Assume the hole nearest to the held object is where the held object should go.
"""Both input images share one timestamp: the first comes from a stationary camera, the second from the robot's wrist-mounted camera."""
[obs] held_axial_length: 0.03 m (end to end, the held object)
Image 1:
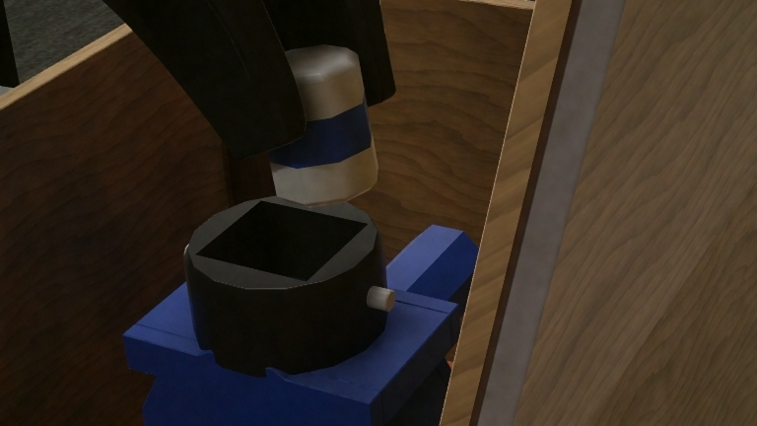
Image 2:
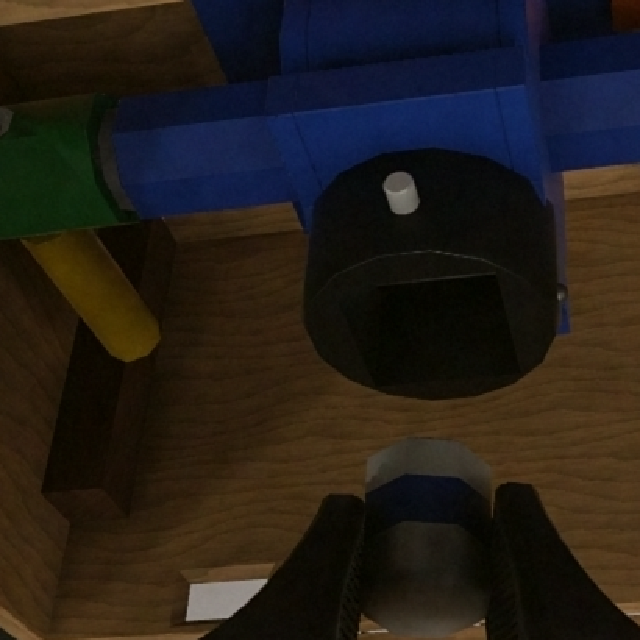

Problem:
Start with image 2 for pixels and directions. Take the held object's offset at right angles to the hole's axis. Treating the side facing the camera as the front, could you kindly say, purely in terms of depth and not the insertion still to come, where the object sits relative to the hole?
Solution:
Behind it

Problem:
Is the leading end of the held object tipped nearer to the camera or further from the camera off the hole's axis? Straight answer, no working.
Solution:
Further

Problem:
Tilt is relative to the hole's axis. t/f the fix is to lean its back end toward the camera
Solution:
false
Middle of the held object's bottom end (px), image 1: (329, 189)
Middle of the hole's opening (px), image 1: (282, 239)
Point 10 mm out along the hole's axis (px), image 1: (278, 201)
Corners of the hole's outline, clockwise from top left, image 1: (194, 254), (261, 200), (369, 223), (306, 282)
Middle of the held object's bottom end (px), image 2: (427, 469)
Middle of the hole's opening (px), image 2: (431, 333)
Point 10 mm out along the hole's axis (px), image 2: (429, 379)
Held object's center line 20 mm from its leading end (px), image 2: (425, 560)
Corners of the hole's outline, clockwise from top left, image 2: (331, 288), (496, 271), (521, 373), (374, 387)
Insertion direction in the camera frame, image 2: [-0.01, -0.86, 0.52]
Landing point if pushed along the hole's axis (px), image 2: (430, 386)
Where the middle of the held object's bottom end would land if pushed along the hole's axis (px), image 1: (336, 260)

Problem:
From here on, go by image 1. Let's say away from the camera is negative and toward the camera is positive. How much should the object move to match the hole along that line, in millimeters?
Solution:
-12.3 mm
